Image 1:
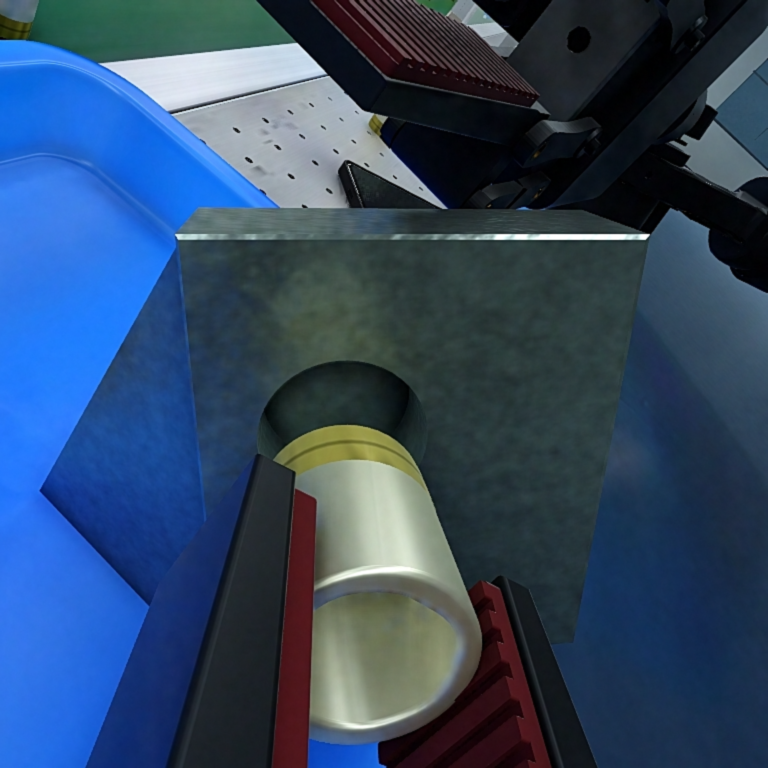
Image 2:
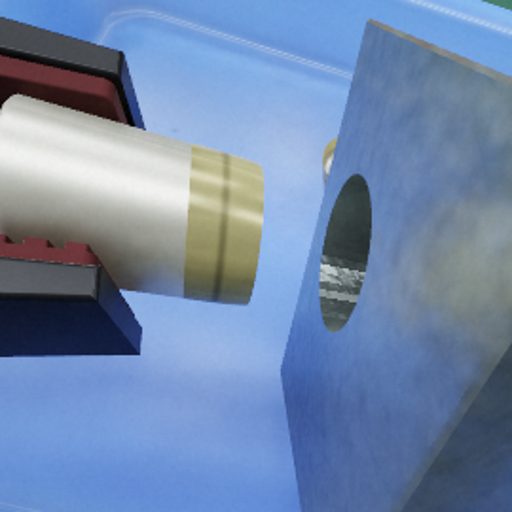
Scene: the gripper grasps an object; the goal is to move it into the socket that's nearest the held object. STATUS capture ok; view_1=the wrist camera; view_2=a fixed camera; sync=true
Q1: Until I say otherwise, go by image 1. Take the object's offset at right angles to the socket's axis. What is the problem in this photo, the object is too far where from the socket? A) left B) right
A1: A
